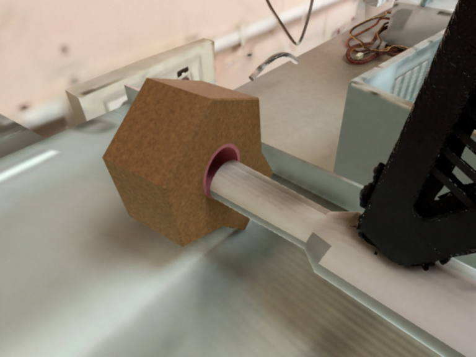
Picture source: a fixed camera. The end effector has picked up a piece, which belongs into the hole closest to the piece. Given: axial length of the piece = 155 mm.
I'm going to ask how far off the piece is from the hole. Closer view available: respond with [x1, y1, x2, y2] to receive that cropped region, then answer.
[140, 100, 350, 310]
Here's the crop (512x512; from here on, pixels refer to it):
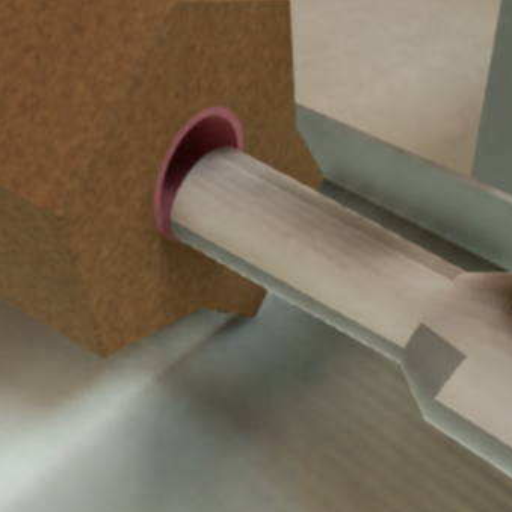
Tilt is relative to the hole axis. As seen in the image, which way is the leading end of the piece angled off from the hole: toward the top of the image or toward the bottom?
top
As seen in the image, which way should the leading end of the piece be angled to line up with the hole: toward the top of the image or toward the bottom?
bottom
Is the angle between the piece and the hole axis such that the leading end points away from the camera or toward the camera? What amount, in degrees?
away, 1 deg
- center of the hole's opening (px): (201, 173)
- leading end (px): (206, 193)
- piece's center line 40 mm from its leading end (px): (439, 326)
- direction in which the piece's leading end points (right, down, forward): [-0.77, -0.43, 0.46]
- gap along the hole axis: 2 mm
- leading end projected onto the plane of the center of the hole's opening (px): (193, 187)
